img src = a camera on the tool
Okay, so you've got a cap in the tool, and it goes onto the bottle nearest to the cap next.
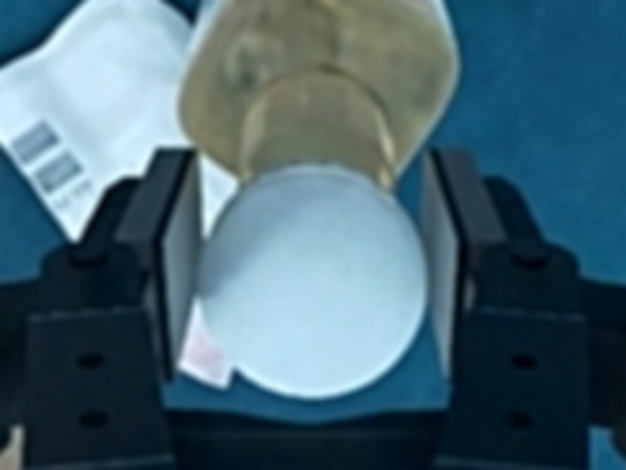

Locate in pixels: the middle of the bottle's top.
(315, 188)
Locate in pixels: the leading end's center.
(312, 269)
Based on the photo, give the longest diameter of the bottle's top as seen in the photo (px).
160 px
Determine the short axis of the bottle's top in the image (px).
135 px
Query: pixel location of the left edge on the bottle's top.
(235, 188)
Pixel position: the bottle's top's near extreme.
(316, 117)
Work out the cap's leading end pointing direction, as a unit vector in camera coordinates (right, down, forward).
[0.00, 0.05, 1.00]
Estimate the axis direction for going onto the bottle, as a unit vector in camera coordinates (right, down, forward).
[-0.01, -0.43, 0.90]
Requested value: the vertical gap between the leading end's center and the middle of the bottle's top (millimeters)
28.8 mm
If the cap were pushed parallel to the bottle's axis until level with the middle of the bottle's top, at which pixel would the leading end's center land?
(312, 182)
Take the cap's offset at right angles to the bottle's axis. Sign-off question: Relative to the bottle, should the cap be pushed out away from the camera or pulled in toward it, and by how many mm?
Out away from the camera, 1.5 mm
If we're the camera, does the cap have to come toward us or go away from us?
away from us
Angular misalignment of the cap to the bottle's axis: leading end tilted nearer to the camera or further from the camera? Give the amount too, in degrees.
Further, 29°
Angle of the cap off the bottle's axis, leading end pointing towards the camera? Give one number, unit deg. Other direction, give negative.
-29
